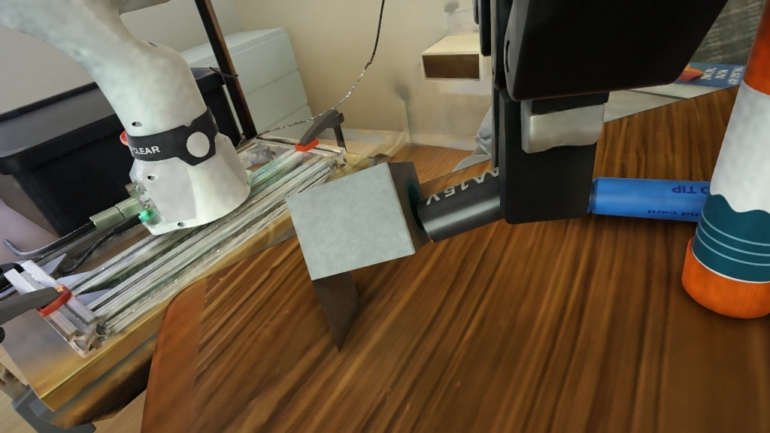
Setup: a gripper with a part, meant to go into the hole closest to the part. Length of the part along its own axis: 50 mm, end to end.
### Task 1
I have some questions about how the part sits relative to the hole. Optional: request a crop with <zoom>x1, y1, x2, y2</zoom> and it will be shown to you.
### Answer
<zoom>400, 190, 530, 320</zoom>
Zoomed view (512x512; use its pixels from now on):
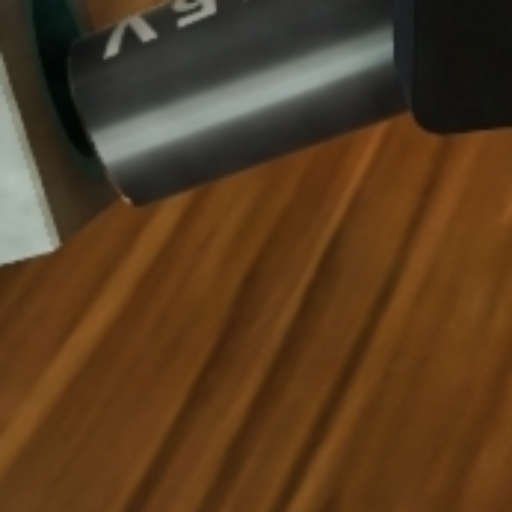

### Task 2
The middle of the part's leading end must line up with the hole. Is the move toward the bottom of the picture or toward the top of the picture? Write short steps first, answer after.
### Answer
Leading end at [99, 125], hole at [66, 65]
Gap along the axis ≈ 2.6 mm
Pushed straight in, it lands at [70, 133]
Its miss has a component of 66.8 px toward the bottom of the picture
Scale that way ≈ 11.8 px/mm
Offset = 66.8 / 11.8 = 5.7 mm
Answer: up

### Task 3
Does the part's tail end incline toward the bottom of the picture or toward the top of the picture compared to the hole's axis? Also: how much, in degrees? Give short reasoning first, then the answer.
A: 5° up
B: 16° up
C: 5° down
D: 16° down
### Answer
Leading end at [99, 125]
20 mm back along its center line: [327, 34]
If it were straight, that would be at [335, 57]
The difference has a component of 24.3 px toward the top of the picture
At about 12.71 px/mm, that's 24.3 / 12.71 = 1.9 mm
Its tail end leans asin(1.9 / 20) = 5° that way, so its leading end points toward the bottom of the picture
Answer: A

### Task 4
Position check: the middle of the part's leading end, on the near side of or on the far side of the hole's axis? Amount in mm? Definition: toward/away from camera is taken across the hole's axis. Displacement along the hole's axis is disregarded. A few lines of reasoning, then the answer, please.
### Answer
Leading end at [99, 125], hole at [66, 65]
Gap along the axis ≈ 2.6 mm
Pushed straight in, it lands at [70, 133]
Its miss has a component of 14.9 px to the near side
Scale that way ≈ 3.47 px/mm
Offset = 14.9 / 3.47 = 4.3 mm
Answer: near side, 4.3 mm
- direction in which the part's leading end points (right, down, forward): [-0.87, 0.36, 0.34]
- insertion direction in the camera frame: [-0.89, 0.27, 0.36]
